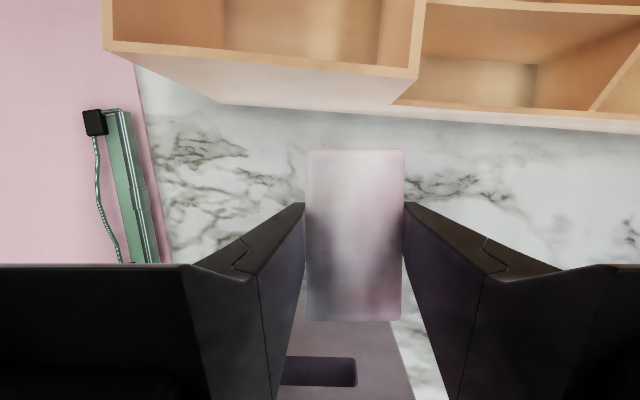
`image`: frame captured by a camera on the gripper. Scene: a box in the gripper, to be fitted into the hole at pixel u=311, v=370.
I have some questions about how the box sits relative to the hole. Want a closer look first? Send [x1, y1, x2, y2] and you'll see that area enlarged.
[130, 60, 470, 400]
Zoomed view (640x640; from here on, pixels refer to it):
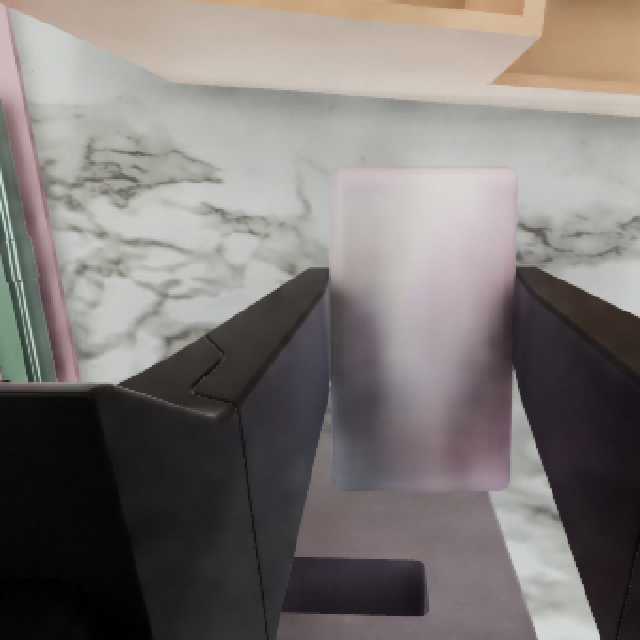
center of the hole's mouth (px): [341, 584]
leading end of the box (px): [418, 477]
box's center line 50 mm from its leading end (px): [420, 191]
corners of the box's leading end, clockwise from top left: [334, 461], [494, 460], [512, 495], [331, 496]
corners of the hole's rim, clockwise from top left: [264, 556], [424, 560], [430, 616], [247, 611]
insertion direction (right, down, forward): [0.00, 0.99, 0.14]
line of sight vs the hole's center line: 55 deg
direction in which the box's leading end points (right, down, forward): [0.00, 0.99, 0.10]
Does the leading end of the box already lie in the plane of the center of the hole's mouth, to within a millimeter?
no
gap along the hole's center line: 2.44 cm
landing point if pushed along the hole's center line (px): [415, 604]
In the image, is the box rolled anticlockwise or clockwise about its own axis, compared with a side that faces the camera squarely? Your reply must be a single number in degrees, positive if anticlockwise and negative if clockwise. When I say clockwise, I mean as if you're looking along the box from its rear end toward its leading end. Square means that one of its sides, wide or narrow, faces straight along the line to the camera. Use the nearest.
+6
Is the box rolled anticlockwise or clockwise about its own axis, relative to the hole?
anticlockwise
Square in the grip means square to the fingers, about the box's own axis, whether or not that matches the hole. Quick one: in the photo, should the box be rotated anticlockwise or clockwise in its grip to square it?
It should be rotated clockwise in its grip.
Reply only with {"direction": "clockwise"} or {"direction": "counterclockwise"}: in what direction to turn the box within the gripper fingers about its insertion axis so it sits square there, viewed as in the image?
{"direction": "clockwise"}
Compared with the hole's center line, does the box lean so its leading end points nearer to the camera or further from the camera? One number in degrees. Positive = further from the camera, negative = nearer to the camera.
-2
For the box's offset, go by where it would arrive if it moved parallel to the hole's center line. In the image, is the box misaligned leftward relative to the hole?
No
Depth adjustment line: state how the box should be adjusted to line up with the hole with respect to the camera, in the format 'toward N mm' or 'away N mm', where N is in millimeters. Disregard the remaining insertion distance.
away 5.2 mm
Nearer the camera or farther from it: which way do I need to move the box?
Farther from it.
